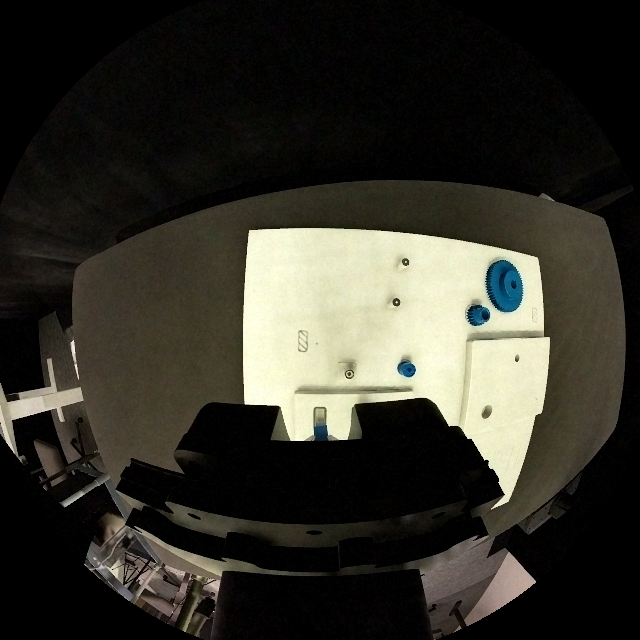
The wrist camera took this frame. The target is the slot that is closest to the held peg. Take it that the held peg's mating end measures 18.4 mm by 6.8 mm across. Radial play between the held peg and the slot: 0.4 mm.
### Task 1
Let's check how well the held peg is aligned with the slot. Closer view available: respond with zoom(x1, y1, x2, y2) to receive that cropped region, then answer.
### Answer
zoom(280, 390, 380, 490)
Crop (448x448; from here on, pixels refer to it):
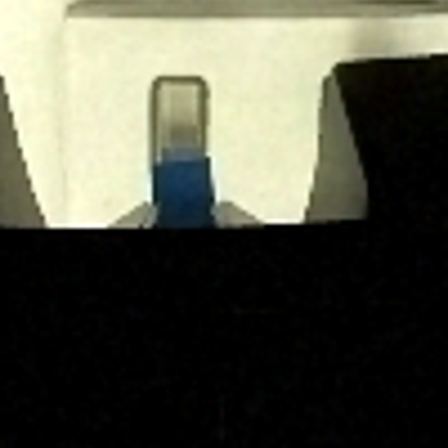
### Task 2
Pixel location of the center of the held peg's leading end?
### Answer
[186, 197]
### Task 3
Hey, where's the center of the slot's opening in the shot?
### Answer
[179, 128]
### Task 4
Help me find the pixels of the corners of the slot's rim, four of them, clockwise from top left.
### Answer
[161, 85], [197, 85], [196, 169], [160, 169]
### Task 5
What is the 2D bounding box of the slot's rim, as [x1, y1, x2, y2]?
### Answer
[160, 85, 197, 169]
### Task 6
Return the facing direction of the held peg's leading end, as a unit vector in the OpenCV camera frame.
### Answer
[-0.01, 0.10, 0.99]
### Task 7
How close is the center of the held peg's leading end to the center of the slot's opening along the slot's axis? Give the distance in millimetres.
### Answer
Can't tell exactly from this far: probably 23 to 47 mm. A closer look would help.
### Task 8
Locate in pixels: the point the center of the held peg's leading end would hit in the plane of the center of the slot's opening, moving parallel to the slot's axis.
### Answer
[185, 109]
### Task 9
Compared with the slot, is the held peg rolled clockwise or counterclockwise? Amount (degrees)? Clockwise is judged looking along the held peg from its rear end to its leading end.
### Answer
counterclockwise, 8°
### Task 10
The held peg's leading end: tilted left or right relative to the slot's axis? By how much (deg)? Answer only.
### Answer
left, 1°
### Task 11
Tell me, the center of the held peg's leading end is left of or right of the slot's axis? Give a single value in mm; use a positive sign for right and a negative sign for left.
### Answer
+1.4
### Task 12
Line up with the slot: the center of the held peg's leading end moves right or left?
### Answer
left
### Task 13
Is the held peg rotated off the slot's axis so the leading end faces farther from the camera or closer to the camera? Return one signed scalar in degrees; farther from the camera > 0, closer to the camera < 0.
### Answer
+4
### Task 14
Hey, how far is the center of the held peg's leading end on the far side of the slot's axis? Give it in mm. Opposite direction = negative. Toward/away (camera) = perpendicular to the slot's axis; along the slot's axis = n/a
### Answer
-4.4
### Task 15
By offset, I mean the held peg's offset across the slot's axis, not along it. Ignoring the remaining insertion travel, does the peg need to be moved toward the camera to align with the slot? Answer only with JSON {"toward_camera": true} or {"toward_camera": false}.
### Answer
{"toward_camera": false}
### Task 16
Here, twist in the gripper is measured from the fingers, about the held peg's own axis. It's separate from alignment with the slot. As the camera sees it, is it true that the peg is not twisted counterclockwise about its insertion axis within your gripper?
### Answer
No
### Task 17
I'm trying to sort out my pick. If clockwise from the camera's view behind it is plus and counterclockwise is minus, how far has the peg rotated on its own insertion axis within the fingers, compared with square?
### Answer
-6°
